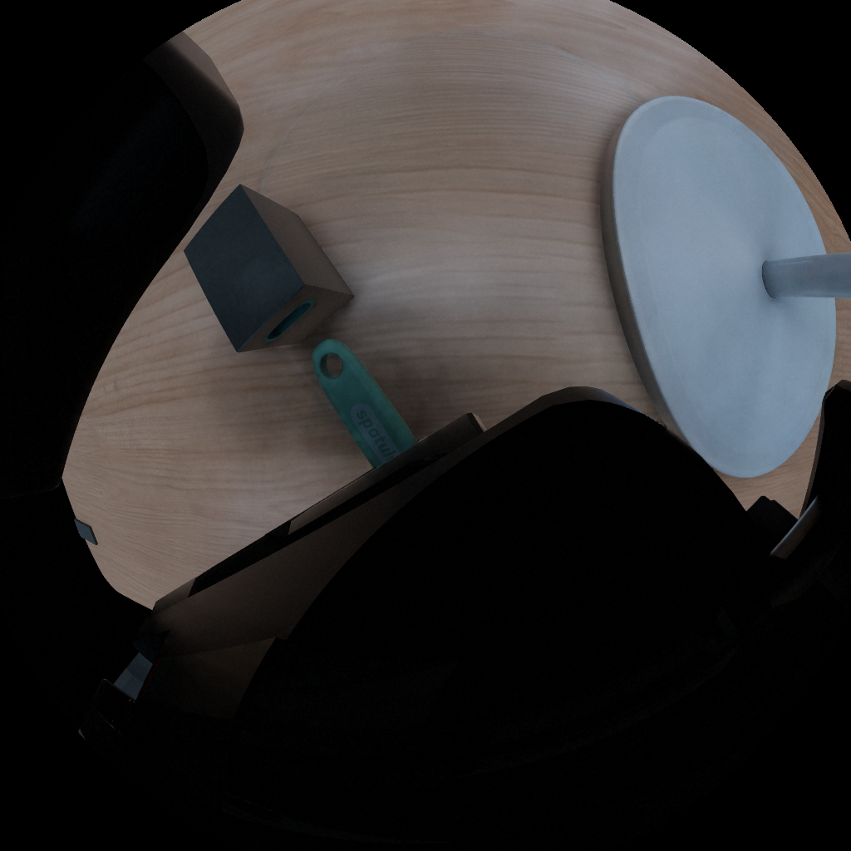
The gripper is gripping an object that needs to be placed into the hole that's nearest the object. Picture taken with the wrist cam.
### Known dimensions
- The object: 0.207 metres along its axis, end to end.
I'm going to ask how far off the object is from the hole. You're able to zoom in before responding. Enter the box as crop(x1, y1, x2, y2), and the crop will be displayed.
crop(230, 270, 440, 480)
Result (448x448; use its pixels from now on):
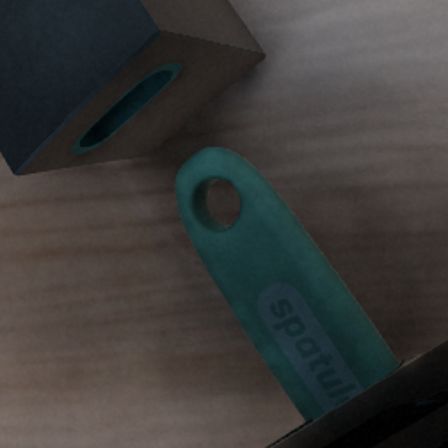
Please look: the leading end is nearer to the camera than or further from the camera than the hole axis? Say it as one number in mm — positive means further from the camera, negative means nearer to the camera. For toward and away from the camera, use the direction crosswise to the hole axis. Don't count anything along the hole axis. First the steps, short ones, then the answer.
Leading end at [193, 156], hole at [124, 109]
Gap along the axis ≈ 10.7 mm
Pushed straight in, it lands at [155, 99]
Its miss has a component of 8.9 px further from the camera
Scale that way ≈ 2.14 px/mm
Offset = 8.9 / 2.14 = 4.2 mm
=> 4.2
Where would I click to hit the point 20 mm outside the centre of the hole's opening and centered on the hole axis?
[199, 222]
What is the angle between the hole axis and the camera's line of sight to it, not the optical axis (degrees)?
71°
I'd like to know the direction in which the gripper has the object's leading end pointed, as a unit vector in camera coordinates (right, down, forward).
[-0.54, -0.82, -0.18]
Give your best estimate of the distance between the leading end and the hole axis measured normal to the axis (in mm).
6.2 mm
